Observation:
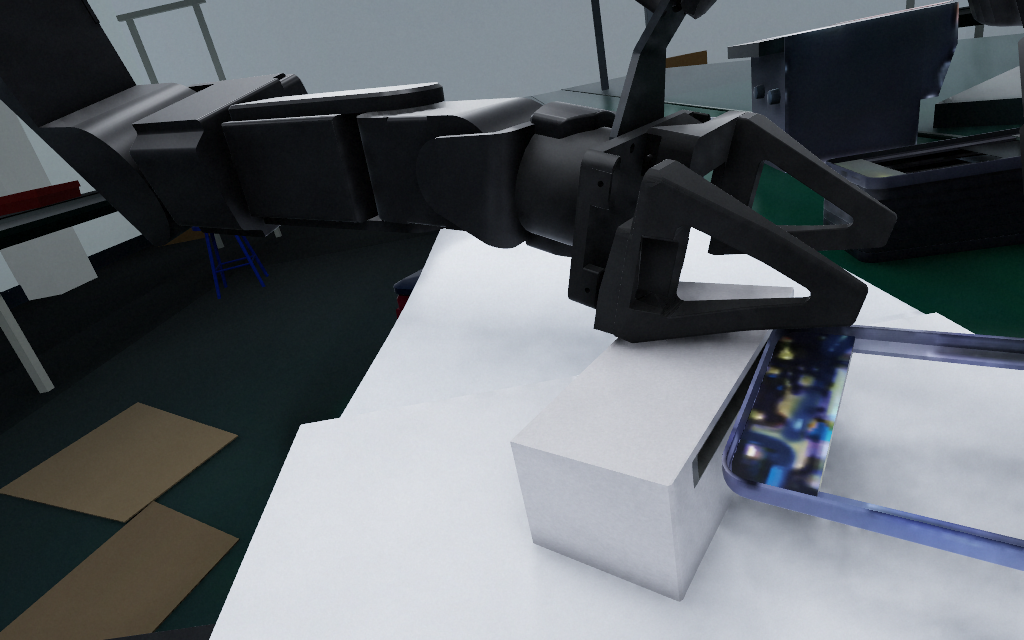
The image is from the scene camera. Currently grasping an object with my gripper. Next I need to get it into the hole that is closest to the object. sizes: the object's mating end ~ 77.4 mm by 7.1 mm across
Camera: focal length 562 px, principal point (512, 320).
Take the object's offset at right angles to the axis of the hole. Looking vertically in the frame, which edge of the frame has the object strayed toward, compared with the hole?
The top edge
